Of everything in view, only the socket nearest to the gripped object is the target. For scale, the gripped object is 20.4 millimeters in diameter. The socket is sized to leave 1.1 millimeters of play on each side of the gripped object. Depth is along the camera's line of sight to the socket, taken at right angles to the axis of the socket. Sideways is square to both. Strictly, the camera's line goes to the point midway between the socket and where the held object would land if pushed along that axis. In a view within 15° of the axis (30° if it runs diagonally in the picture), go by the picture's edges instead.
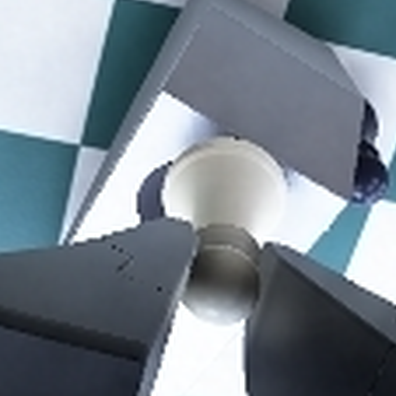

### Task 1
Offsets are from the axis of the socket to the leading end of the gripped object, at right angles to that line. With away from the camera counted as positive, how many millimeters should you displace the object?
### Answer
10 mm
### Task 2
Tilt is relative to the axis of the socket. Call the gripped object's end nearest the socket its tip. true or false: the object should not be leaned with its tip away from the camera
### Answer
true
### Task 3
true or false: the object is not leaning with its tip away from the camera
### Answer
false
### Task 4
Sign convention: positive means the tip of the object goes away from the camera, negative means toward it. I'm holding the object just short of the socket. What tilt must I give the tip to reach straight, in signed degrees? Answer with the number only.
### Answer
-6.2
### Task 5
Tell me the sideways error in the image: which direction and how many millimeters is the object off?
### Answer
Right, 3 mm
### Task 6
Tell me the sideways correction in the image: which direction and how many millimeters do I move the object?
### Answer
Left, 3 mm
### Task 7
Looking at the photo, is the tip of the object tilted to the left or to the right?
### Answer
To the left.
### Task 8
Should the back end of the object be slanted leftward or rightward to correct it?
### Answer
It should be slanted leftward.
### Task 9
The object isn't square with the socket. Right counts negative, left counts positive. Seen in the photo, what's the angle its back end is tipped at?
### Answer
-8.6°
